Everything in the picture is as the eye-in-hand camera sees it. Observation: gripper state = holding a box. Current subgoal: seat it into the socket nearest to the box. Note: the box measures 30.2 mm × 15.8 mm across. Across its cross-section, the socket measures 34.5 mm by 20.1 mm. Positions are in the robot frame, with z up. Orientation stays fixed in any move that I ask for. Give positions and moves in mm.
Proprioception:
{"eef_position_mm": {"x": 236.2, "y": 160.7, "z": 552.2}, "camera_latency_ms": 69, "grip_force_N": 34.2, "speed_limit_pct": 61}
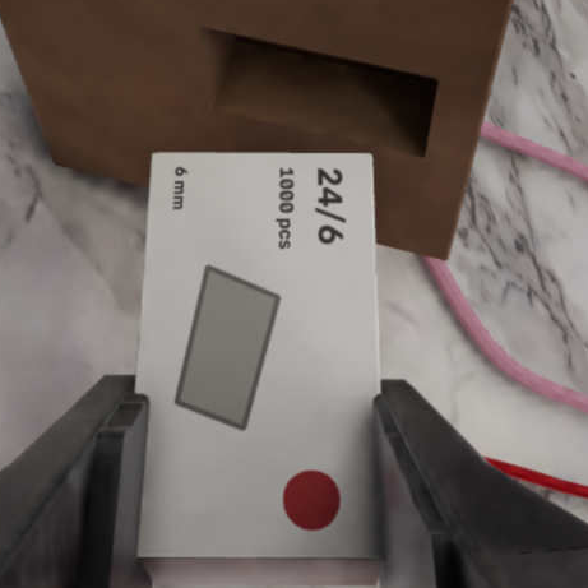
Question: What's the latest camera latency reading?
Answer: 69 ms
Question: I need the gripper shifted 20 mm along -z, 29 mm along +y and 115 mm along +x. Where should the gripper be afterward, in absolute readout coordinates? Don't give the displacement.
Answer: {"x": 351.2, "y": 189.7, "z": 532.2}
